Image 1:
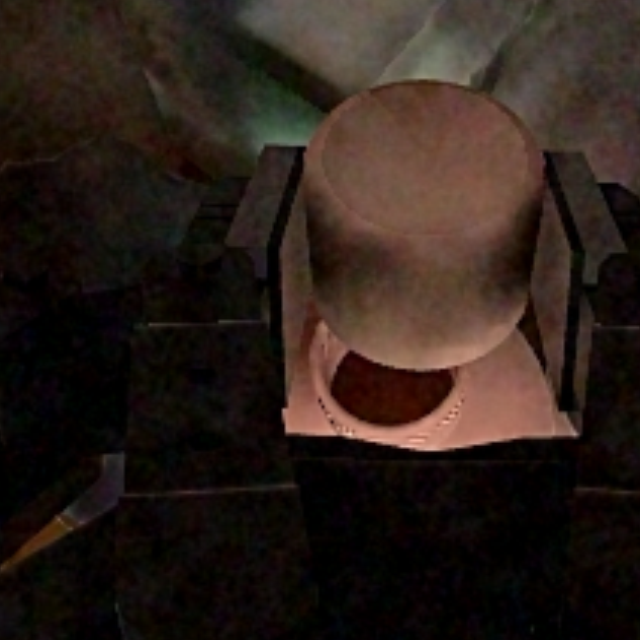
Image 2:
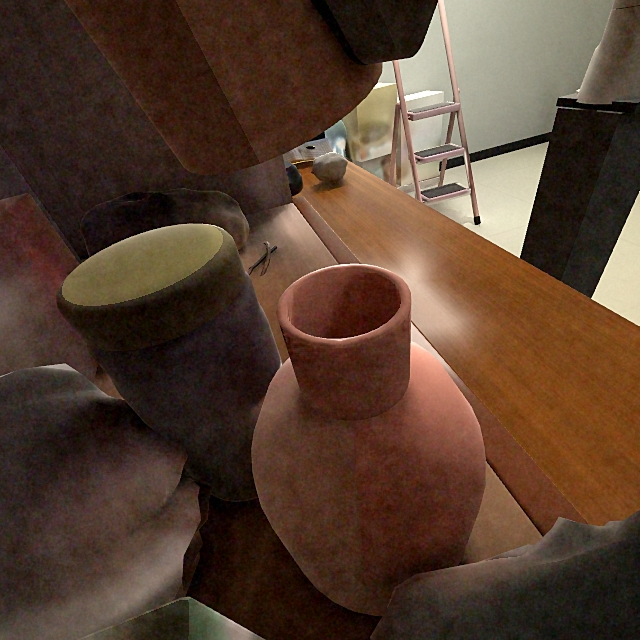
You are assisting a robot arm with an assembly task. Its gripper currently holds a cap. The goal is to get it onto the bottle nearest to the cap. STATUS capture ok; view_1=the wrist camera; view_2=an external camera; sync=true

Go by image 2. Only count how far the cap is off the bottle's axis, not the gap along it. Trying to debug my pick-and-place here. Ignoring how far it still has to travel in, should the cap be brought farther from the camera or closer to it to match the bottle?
Closer
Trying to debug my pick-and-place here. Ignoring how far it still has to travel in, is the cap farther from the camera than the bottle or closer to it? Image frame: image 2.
Farther
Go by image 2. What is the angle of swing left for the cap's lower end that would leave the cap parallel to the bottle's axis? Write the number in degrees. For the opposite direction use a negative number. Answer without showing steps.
12
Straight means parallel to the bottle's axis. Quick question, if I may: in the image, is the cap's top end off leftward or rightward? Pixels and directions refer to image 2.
It is off 12° leftward.
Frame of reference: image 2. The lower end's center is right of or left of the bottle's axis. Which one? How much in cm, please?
left, 0.60 cm
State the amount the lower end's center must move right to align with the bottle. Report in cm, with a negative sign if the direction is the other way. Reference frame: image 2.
0.60
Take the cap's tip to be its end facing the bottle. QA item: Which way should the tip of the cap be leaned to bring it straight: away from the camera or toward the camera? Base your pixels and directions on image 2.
The tip should be leaned 12° toward the camera.
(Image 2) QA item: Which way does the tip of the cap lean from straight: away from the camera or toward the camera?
The tip leans 12° away from the camera.
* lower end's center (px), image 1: [420, 277]
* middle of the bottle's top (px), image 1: [389, 358]
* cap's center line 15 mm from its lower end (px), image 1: [422, 215]
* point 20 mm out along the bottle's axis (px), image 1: [386, 327]
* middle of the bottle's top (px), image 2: [342, 298]
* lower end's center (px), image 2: [274, 107]
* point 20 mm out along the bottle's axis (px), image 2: [329, 211]
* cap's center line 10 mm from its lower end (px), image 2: [240, 27]
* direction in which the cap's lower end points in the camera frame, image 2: [0.34, 0.57, 0.75]
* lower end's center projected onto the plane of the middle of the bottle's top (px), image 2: [314, 299]
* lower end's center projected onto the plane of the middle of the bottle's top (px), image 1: [419, 343]
